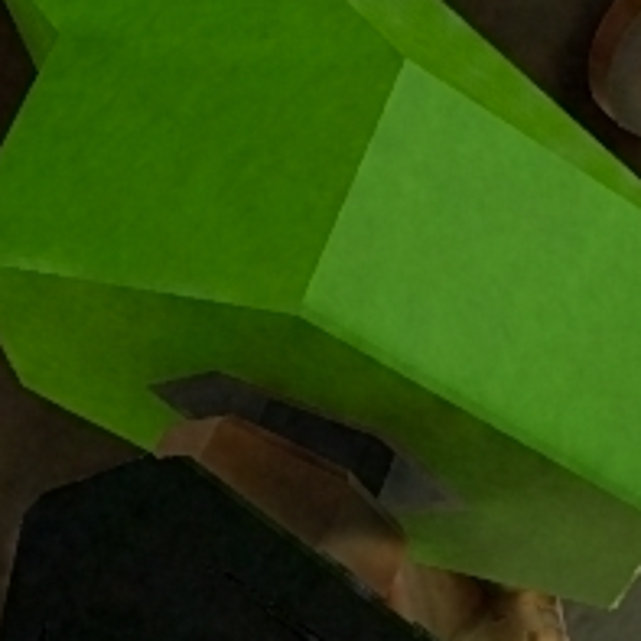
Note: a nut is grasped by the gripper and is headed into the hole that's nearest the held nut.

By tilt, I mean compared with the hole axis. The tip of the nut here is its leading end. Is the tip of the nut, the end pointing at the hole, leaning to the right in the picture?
Yes
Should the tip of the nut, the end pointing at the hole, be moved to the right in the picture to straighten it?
No
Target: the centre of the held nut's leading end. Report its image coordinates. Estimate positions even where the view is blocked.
(294, 472)
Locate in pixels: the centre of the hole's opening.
(307, 447)
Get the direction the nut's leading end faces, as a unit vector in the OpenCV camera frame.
[0.43, -0.82, 0.38]
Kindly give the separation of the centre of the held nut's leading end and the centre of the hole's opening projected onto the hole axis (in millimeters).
2.5
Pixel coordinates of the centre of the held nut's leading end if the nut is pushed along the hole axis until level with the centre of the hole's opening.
(307, 440)
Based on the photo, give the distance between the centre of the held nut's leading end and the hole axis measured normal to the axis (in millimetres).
1.9
